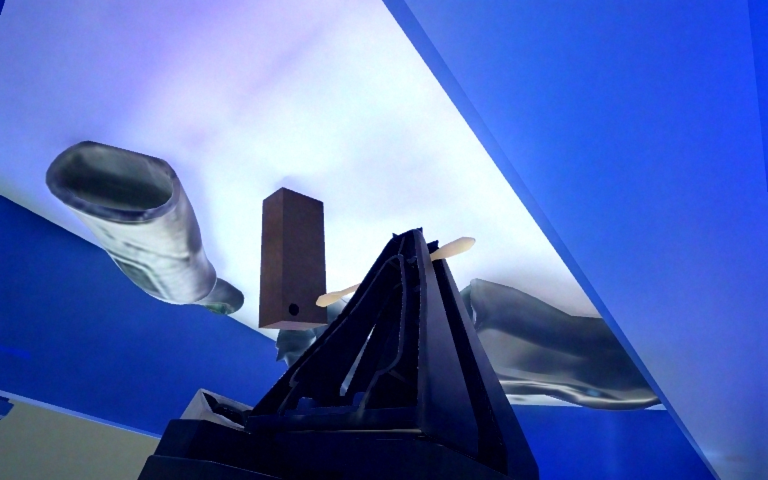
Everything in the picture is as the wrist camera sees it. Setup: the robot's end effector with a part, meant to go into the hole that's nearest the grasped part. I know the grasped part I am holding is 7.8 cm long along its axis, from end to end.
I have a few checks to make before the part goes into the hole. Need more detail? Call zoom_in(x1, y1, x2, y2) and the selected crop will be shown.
zoom_in(260, 260, 360, 360)
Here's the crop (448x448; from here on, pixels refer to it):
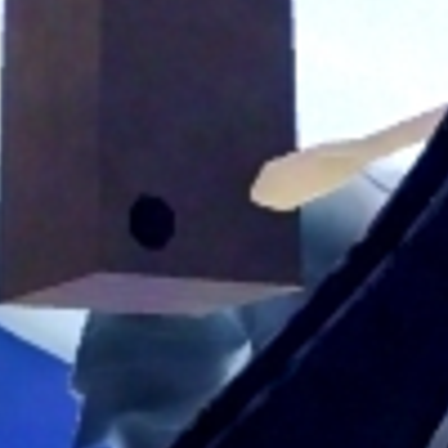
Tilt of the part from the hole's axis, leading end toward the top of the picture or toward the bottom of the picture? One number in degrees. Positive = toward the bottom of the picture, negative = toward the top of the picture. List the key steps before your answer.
Leading end at (256, 194)
20 mm back along its center line: (398, 137)
If it were straight, that would be at (396, 149)
The difference has a component of 10.8 px toward the top of the picture
At about 11.04 px/mm, that's 10.8 / 11.04 = 1.0 mm
Its rear end leans asin(1.0 / 20) = 3° that way, so its leading end points toward the bottom of the picture
So: 3
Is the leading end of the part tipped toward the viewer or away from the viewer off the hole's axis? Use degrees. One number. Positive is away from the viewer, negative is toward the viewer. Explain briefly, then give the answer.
If it were straight, the part would be seen about 41° from end-on
It's seen about 43° from end-on
Its rear end leans 43 - 41 = 2° away from the viewer, so its leading end points toward the viewer
So: -2
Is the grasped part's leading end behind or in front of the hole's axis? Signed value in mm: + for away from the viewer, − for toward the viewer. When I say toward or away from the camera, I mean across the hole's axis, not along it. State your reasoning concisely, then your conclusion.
Leading end at (256, 194), hole at (151, 221)
Gap along the axis ≈ 14.1 mm
Pushed straight in, it lands at (169, 222)
Its miss has a component of 17.0 px away from the viewer
Scale that way ≈ 8.05 px/mm
Offset = 17.0 / 8.05 = 2.1 mm
So: 2.1
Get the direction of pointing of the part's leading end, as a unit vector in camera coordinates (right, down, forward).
[-0.75, 0.36, 0.56]
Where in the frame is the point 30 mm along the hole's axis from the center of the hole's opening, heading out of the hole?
(347, 157)
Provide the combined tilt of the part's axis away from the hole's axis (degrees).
4°
